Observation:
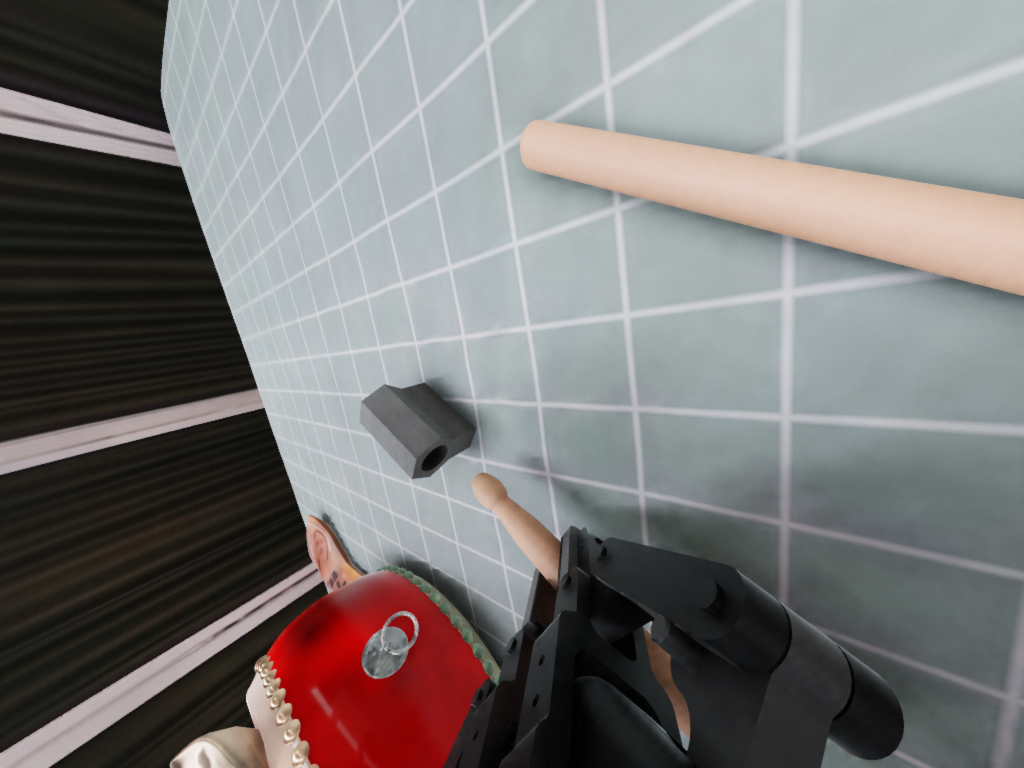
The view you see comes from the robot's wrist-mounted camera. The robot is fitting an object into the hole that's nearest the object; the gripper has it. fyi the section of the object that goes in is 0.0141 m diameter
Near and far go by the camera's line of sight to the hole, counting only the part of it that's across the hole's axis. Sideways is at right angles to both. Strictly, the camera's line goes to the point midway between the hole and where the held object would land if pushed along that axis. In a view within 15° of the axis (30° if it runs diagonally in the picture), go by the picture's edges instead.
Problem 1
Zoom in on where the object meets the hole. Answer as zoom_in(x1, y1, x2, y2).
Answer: zoom_in(410, 400, 590, 580)
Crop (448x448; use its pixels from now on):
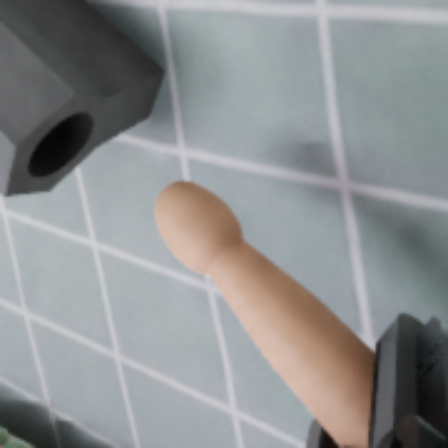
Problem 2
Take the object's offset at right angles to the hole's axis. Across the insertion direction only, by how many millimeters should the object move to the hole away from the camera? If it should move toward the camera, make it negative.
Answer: +9.2 mm
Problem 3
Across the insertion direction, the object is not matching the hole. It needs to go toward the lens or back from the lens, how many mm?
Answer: Back from the lens, 9.2 mm.
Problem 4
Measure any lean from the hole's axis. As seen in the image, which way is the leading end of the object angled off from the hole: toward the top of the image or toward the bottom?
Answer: top
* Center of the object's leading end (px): (165, 191)
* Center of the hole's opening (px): (62, 145)
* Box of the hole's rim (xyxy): [28, 112, 93, 177]
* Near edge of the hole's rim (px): (47, 132)
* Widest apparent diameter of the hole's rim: 85 px
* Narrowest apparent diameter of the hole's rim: 36 px
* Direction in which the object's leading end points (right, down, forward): [-0.70, -0.58, 0.42]
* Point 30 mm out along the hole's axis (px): (152, 236)
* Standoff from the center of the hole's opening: 28.6 mm
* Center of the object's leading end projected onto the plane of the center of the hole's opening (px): (75, 104)
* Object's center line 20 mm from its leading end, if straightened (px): (236, 259)
